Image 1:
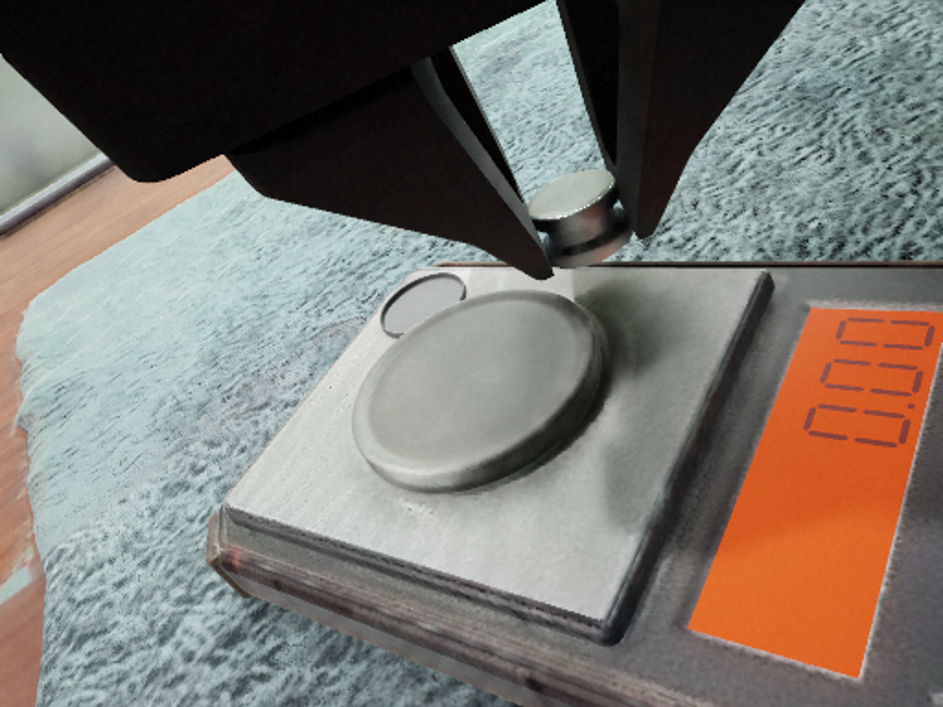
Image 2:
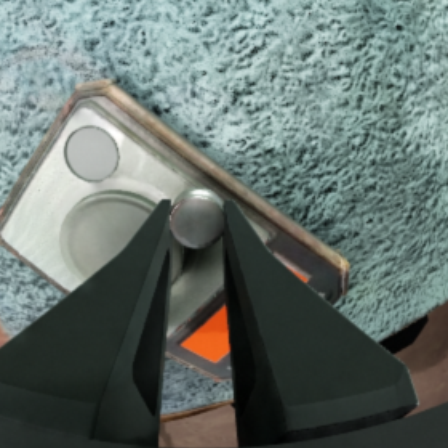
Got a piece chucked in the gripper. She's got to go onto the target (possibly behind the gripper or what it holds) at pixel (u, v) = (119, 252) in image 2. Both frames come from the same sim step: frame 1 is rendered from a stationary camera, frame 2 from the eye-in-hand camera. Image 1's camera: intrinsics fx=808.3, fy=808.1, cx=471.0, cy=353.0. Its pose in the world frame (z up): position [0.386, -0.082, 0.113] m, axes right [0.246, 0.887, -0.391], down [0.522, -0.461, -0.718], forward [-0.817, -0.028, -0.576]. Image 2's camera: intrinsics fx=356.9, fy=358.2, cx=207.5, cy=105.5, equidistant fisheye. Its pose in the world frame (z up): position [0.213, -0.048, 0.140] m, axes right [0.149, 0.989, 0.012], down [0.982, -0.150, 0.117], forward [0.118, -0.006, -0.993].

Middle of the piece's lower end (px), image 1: [589, 243]
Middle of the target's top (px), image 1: [468, 375]
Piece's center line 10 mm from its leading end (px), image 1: [571, 196]
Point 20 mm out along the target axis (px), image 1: [419, 286]
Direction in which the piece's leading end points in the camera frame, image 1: [0.40, 0.76, 0.51]
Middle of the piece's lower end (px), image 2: [197, 211]
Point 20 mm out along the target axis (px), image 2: [105, 283]
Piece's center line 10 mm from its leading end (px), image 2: [197, 222]
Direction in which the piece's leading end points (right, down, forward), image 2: [-0.01, -0.04, 1.00]
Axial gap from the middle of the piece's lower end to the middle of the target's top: 3.6 mm
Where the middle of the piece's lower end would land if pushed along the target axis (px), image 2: [198, 207]
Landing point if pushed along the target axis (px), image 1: [595, 259]

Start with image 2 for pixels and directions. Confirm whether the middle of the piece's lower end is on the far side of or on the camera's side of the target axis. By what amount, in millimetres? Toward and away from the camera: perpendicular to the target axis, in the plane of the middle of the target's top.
Camera's side, 25.5 mm

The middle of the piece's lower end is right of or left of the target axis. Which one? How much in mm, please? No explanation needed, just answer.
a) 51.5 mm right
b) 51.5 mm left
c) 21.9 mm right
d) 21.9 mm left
c

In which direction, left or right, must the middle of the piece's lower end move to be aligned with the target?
Left

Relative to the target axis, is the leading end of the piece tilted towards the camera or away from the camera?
Away

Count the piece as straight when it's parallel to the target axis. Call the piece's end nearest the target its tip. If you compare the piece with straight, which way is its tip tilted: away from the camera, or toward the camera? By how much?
Away from the camera, 4 degrees

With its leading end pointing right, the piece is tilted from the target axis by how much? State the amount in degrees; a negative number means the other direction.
+1

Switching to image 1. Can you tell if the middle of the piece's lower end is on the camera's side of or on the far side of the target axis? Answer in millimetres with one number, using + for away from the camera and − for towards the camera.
+16.3
